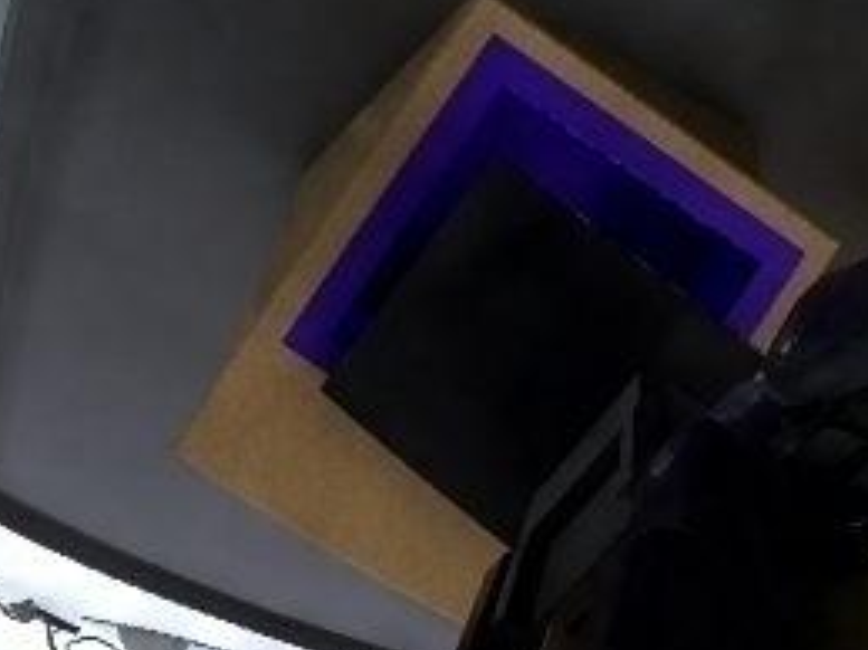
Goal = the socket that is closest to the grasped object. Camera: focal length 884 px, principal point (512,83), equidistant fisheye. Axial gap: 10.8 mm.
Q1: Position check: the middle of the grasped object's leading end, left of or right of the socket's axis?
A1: left

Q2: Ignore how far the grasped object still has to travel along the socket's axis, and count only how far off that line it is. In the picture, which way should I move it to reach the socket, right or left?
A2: right

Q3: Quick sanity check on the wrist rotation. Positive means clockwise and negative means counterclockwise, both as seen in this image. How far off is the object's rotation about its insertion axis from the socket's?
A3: 2°

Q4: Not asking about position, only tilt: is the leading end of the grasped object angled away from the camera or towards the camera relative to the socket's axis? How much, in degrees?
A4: away, 8°

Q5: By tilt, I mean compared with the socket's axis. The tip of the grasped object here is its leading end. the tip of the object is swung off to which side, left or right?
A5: right

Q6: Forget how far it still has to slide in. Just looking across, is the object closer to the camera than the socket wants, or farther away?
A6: farther away

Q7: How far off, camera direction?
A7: 9.2 mm too far from the camera.
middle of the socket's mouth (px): (550,304)
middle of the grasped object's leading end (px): (535,375)
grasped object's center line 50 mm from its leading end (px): (487,473)
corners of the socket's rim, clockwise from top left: (504,82), (764,263), (590,497), (328,337)
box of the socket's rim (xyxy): [328, 82, 764, 497]
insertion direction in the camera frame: [-0.06, -0.02, 1.00]
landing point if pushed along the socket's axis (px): (530,356)
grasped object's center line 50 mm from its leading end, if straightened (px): (567,500)
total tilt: 13°
